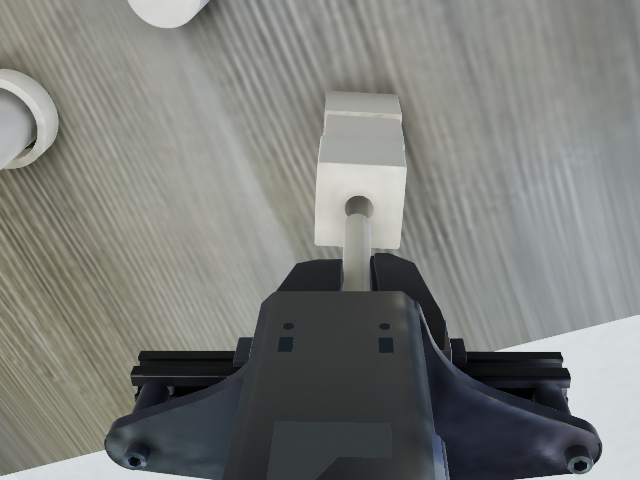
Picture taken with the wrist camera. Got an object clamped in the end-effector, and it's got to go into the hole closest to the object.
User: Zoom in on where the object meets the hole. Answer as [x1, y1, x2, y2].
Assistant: [310, 180, 410, 280]
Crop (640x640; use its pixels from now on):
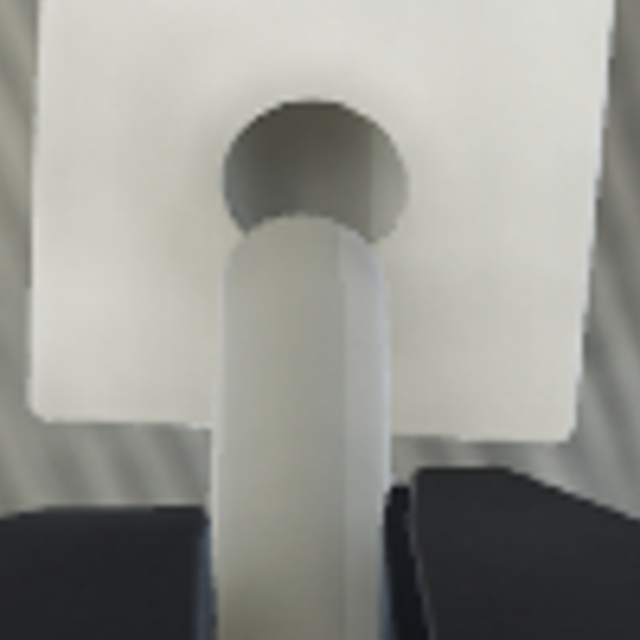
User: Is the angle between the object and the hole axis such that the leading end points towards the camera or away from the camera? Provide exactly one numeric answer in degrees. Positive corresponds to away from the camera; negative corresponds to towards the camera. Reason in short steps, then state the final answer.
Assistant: Leading end at (301, 285)
30 mm back along its center line: (300, 594)
If it were straight, that would be at (307, 584)
The difference has a component of 10.2 px away from the camera
At about 18.74 px/mm, that's 10.2 / 18.74 = 0.5 mm
Its rear end leans asin(0.5 / 30) = 1° that way, so its leading end points towards the camera
Answer: -1
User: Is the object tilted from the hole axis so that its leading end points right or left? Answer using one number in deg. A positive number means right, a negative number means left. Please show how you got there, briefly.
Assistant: Leading end at (301, 285)
30 mm back along its center line: (300, 594)
If it were straight, that would be at (307, 584)
The difference has a component of 7.5 px left
At about 21.88 px/mm, that's 7.5 / 21.88 = 0.3 mm
Its rear end leans asin(0.3 / 30) = 1° that way, so its leading end points right
Answer: 1
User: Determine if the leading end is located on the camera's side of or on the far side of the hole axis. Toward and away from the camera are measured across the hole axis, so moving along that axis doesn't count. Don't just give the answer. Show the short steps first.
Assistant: Leading end at (301, 285), hole at (313, 184)
Gap along the axis ≈ 2.1 mm
Pushed straight in, it lands at (301, 266)
Its miss has a component of 82.0 px away from the camera
Scale that way ≈ 17.29 px/mm
Offset = 82.0 / 17.29 = 4.7 mm
Answer: Far side
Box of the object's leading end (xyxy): [218, 211, 385, 357]
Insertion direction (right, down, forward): [0.04, -0.48, 0.88]
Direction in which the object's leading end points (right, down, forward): [0.05, -0.49, 0.87]
